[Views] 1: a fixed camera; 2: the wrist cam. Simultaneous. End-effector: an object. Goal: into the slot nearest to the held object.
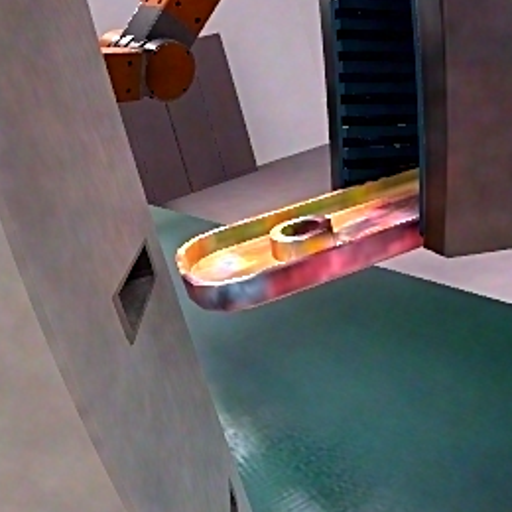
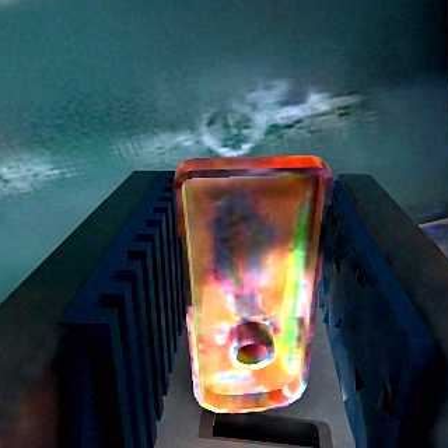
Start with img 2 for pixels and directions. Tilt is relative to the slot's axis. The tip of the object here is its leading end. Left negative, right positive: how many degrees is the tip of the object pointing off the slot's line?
9°

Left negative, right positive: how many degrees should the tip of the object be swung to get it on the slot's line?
-9°

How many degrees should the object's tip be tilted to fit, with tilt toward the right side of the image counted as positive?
-9°

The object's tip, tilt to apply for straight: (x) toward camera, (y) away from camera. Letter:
x

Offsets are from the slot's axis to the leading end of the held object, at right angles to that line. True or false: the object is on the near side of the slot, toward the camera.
False

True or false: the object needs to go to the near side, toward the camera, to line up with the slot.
True

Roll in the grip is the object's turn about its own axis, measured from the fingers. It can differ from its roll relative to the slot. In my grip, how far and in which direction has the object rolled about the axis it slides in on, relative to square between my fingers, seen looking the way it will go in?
5° counterclockwise

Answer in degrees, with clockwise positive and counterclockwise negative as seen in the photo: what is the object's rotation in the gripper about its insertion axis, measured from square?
-5°

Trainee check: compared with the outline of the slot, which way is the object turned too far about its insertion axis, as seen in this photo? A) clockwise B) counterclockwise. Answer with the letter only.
B

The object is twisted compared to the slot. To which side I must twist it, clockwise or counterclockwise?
Clockwise

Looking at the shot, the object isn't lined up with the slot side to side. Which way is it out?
Left

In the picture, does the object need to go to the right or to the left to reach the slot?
It needs to go to the right.
